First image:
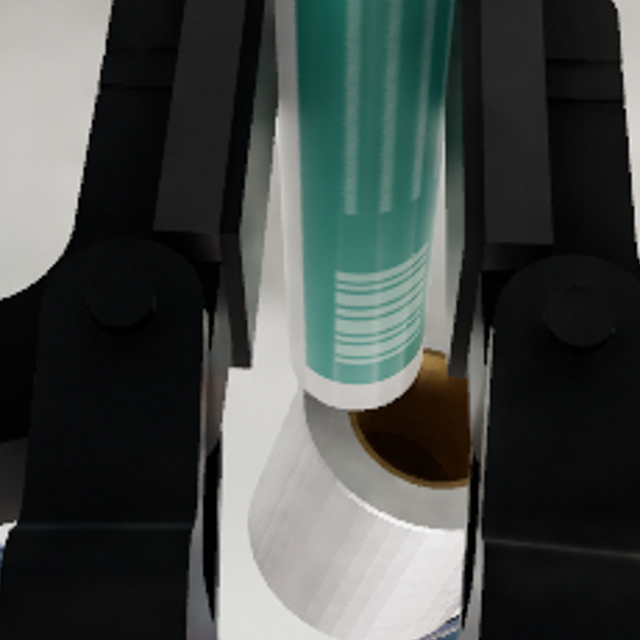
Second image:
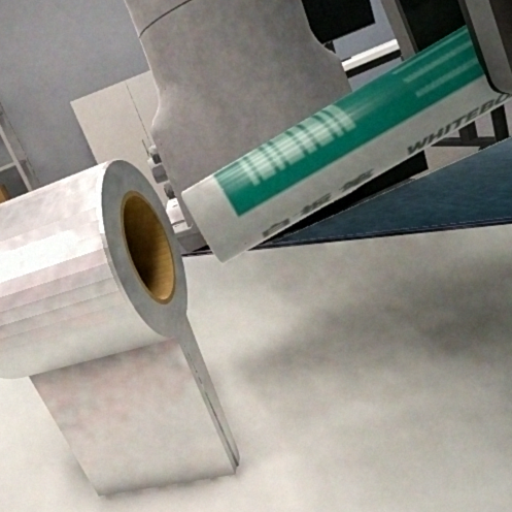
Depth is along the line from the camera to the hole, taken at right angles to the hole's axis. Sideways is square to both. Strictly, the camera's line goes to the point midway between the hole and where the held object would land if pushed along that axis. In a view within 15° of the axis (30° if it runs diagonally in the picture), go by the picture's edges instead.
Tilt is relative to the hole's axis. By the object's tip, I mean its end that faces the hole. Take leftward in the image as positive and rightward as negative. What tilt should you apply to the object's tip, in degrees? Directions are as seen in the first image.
9.8°
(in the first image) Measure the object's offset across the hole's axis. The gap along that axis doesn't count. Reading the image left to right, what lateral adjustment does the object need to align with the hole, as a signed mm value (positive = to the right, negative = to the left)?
+12 mm
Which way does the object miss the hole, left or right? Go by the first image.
left
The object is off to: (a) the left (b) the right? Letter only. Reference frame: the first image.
a
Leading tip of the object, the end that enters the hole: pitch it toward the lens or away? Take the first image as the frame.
Toward the lens
